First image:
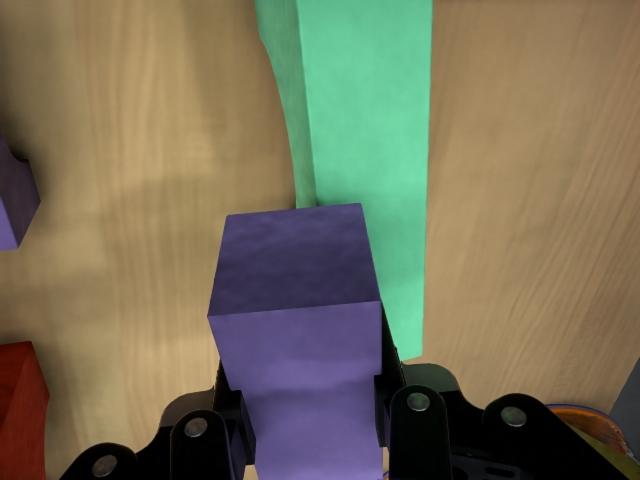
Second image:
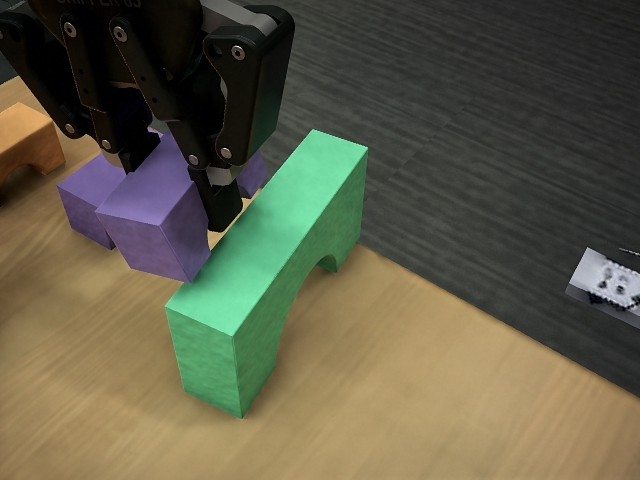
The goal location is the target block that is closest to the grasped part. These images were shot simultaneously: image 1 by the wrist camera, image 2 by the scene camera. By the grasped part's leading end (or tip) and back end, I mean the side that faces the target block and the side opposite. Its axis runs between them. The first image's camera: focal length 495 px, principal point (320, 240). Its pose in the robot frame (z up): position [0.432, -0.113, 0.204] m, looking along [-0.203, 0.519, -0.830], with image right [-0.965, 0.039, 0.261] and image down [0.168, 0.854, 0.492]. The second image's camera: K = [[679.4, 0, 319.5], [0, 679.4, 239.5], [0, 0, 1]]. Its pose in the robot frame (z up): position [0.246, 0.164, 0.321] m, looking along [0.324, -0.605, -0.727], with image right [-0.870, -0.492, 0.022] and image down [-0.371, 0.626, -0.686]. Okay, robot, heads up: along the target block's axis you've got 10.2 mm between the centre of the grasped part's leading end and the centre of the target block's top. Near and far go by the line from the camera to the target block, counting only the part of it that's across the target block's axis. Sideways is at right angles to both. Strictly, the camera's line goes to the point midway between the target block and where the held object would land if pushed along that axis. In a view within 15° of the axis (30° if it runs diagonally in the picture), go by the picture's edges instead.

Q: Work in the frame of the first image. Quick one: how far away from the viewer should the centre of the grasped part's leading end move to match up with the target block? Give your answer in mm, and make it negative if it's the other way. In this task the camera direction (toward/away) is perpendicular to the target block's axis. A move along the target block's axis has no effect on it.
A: -16.2
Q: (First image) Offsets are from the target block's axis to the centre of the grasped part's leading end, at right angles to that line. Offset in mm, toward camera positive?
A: -16.2 mm
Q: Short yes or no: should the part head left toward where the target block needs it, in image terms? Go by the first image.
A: No
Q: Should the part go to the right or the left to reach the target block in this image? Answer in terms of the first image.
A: The right
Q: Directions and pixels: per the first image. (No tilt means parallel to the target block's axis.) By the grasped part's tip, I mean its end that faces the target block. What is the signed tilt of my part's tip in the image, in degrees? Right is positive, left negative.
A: 14°
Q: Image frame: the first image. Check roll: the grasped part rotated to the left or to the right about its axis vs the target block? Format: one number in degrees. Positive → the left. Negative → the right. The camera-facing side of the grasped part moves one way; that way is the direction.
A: +1
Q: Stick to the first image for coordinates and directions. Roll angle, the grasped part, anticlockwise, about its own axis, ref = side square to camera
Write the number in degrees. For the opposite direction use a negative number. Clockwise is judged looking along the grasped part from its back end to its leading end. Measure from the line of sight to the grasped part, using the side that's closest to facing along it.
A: +4
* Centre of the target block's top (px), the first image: (374, 198)
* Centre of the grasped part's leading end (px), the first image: (307, 306)
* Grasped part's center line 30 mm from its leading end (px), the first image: (309, 387)
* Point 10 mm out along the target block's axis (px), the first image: (386, 212)
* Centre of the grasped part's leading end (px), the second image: (202, 219)
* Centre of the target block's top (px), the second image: (278, 217)
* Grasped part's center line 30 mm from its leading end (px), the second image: (179, 173)
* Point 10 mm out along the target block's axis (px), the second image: (277, 203)
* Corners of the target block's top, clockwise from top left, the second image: (311, 128), (369, 147), (232, 337), (162, 305)
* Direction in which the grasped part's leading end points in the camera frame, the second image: [0.22, 0.68, 0.70]
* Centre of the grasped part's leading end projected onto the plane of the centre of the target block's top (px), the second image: (204, 234)
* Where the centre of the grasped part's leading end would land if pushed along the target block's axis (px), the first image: (299, 288)
